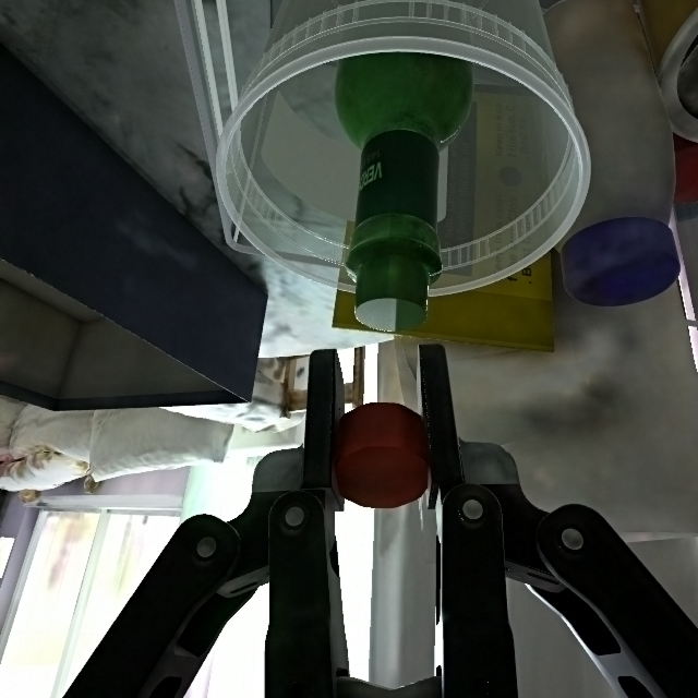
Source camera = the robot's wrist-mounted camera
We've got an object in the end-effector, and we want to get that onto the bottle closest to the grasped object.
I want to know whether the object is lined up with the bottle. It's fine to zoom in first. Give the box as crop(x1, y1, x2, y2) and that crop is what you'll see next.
crop(150, 210, 490, 550)
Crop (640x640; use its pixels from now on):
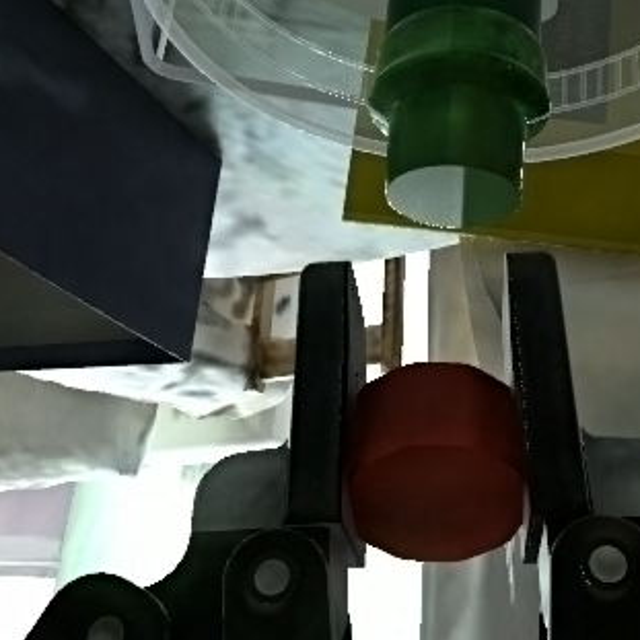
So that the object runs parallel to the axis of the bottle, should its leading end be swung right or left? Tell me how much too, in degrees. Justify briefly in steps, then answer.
Leading end at (434,422)
10 mm back along its center line: (436,480)
If it were straight, that would be at (429,497)
The difference has a component of 5.6 px right
At about 7.74 px/mm, that's 5.6 / 7.74 = 0.7 mm
Its rear end leans asin(0.7 / 10) = 4° that way, so its leading end points left
Final answer: Right, 4 deg
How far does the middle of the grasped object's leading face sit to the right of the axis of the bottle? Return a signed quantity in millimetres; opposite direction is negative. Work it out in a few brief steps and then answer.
Leading end at (434,422), bottle at (452,198)
Gap along the axis ≈ 33.2 mm
Pushed straight on, it lands at (448,204)
Its miss has a component of 3.9 px left
Scale that way ≈ 6.75 px/mm
Offset = 3.9 / 6.75 = 0.6 mm
Final answer: -0.6
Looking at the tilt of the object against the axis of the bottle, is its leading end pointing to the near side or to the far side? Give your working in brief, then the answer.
If it were straight, the object would be seen about 76° from end-on
It's seen about 46° from end-on
Its rear end leans 76 - 46 = 30° to the near side, so its leading end points to the far side
Final answer: Far side
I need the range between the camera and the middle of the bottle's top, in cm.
14.0 cm
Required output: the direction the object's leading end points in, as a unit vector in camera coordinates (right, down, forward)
[0.03, -0.60, 0.80]
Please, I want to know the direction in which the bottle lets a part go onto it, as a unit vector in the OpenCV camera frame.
[0.09, -0.92, 0.39]
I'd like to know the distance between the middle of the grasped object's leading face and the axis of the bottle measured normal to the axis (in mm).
2.0 mm
